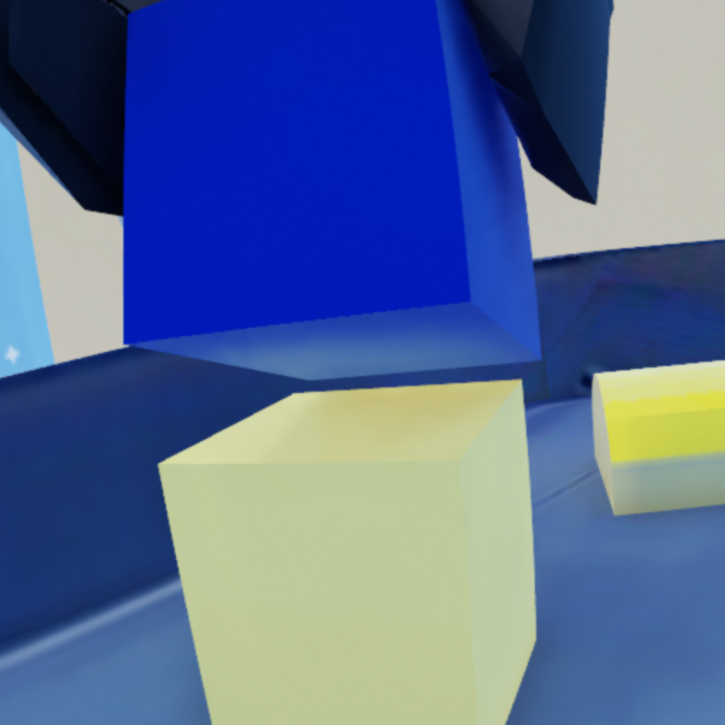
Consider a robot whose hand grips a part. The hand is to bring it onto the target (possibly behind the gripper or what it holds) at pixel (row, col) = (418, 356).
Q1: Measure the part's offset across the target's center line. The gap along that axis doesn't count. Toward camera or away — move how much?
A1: 3.7 mm away from the camera.
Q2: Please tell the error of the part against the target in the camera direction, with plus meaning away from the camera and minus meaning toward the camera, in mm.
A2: -3.7 mm
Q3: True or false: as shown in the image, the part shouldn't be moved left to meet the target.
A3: False
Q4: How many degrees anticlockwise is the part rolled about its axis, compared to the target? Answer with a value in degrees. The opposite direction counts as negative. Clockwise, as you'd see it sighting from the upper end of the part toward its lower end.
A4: +2
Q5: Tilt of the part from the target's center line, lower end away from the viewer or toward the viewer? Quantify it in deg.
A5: 16° toward
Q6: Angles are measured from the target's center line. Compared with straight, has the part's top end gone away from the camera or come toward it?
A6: Away
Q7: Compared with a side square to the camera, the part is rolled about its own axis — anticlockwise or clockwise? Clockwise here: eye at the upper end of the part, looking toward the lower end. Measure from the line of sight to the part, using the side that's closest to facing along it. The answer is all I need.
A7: Clockwise
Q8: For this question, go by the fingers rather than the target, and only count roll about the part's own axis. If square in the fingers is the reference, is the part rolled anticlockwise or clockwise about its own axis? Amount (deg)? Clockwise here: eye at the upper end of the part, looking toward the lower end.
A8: 1° anticlockwise
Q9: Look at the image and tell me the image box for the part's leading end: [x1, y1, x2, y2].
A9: [123, 301, 541, 380]
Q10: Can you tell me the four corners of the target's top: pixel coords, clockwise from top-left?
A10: (154, 464), (293, 393), (523, 377), (459, 457)
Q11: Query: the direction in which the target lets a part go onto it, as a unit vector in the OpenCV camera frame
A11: [0.16, 0.97, 0.16]
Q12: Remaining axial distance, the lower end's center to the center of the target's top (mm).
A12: 6.6 mm
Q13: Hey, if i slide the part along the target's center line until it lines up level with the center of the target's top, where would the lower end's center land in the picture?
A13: (376, 423)
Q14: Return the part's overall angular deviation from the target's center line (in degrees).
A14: 17
